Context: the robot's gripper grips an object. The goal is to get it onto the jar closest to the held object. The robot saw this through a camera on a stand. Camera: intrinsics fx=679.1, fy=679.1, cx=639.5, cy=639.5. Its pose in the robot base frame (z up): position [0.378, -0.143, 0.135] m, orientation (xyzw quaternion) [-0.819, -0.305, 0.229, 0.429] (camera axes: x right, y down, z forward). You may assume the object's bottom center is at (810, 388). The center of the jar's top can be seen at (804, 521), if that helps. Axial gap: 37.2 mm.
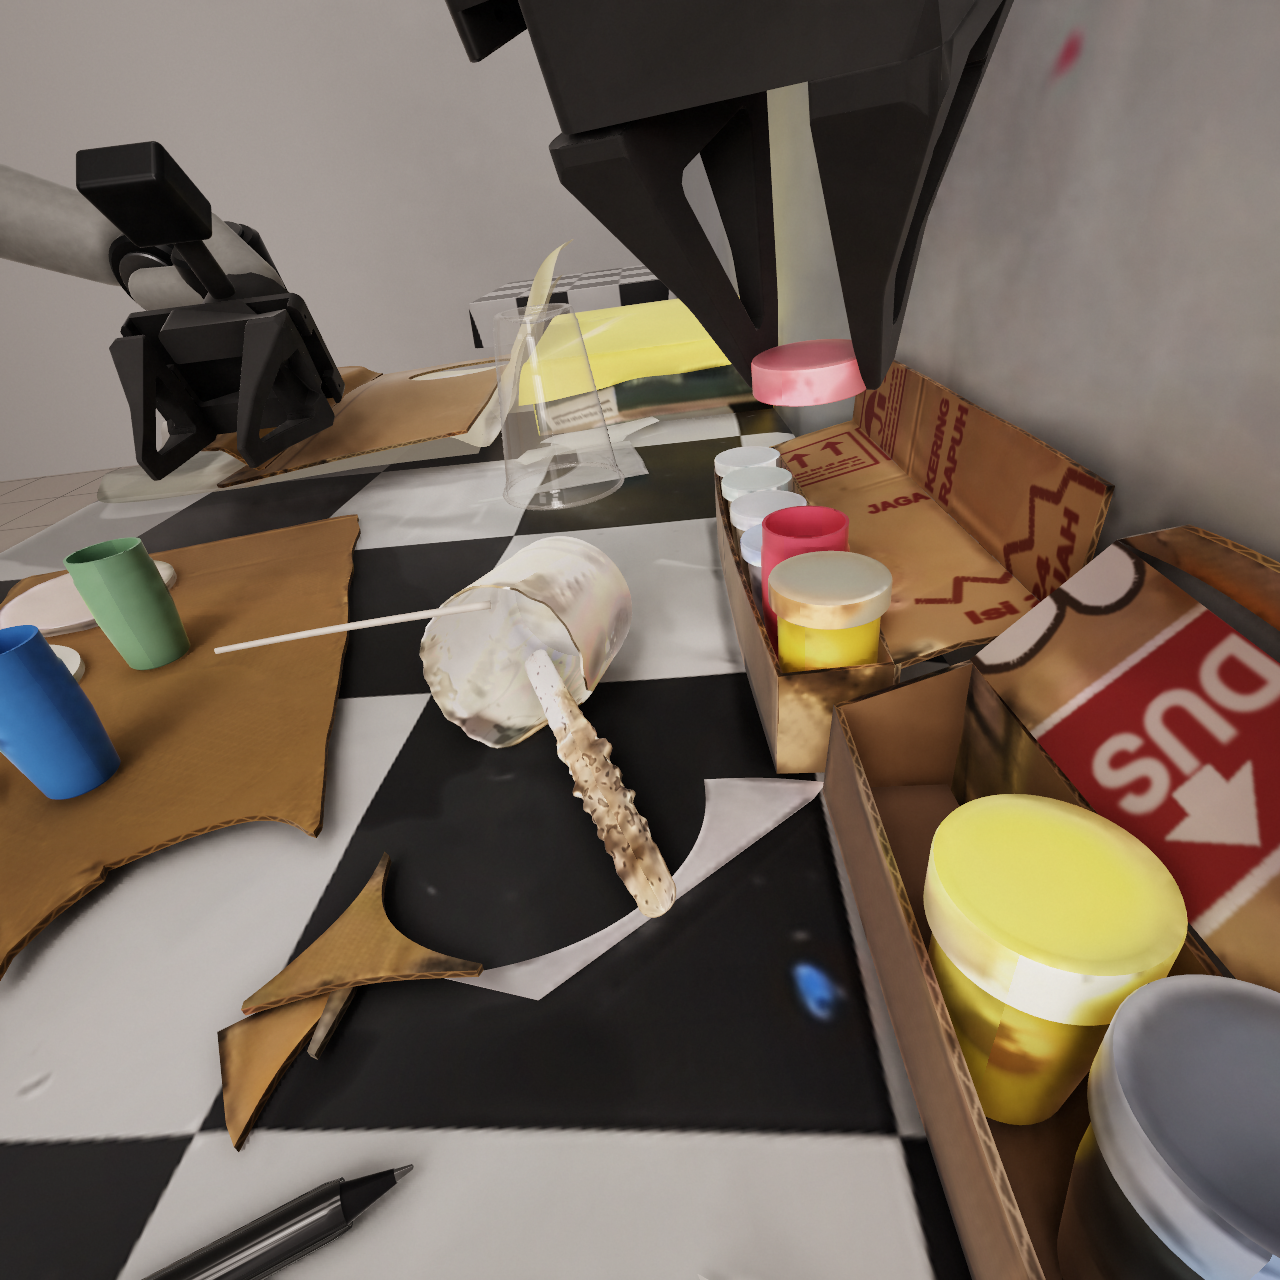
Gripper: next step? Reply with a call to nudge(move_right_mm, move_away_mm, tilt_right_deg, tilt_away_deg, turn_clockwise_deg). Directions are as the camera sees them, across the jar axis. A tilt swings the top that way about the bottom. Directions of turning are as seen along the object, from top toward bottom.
nudge(-0.9, -2.1, 2, 3, 0)

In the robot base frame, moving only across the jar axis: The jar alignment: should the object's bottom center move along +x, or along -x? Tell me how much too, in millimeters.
+x, 0.4 mm

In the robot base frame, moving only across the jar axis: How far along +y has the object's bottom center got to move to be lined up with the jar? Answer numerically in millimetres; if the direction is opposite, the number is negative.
-2.3

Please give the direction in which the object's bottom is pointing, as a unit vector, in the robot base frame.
[0.00, 0.06, -1.00]

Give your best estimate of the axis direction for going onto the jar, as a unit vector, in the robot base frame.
[0.00, 0.00, -1.00]

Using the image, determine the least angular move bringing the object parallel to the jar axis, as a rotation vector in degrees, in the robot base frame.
[-3, 0, 0]

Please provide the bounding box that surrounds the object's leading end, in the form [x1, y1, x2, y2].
[753, 371, 870, 406]

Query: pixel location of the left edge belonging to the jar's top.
(761, 522)

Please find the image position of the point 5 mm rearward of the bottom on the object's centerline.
(810, 368)

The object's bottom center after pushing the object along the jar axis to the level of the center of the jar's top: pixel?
(808, 518)

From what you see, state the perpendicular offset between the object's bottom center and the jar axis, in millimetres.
2.3 mm
